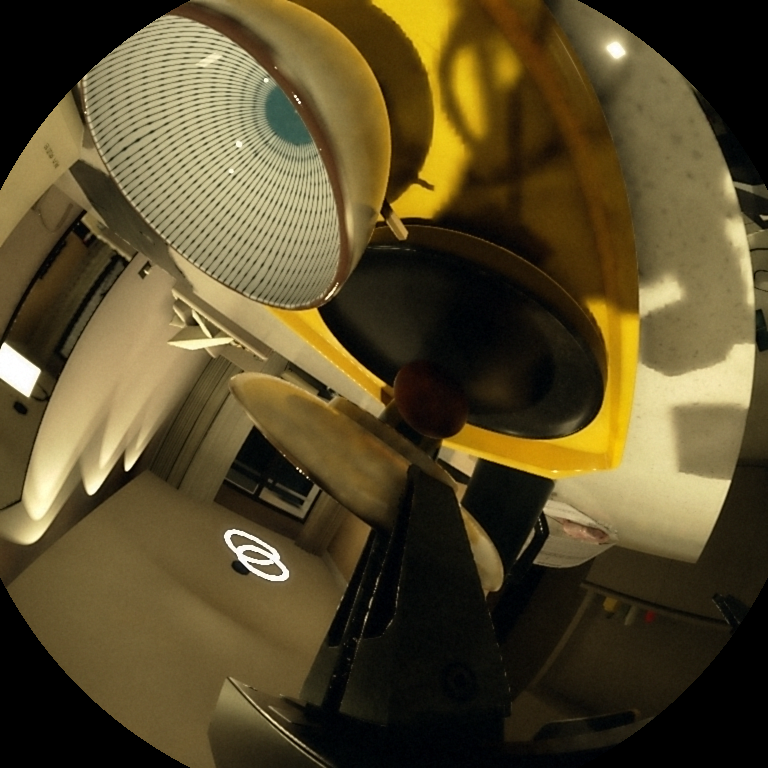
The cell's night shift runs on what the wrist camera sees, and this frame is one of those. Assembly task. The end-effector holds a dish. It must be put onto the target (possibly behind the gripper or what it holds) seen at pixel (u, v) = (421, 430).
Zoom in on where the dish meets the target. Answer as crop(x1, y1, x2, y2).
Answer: crop(280, 330, 510, 560)
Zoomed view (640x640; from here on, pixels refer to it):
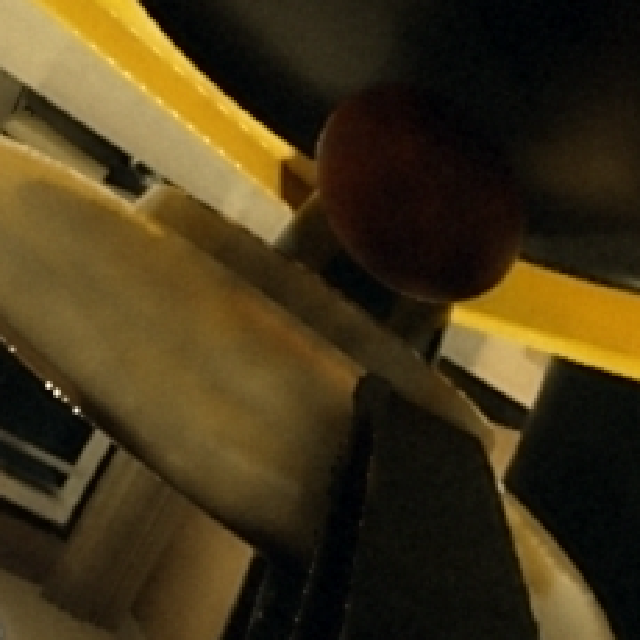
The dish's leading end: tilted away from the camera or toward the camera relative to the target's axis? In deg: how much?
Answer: 0 degrees
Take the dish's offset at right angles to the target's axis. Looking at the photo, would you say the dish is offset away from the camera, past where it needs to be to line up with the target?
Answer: No
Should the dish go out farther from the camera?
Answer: Yes
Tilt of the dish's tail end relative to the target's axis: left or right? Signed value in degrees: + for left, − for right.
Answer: 10
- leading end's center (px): (324, 320)
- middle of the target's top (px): (392, 279)
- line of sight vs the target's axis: 79 degrees
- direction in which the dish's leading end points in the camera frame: [0.61, -0.75, 0.25]
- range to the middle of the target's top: 18.8 cm
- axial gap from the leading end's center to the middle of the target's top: 17 mm
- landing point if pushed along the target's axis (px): (362, 248)
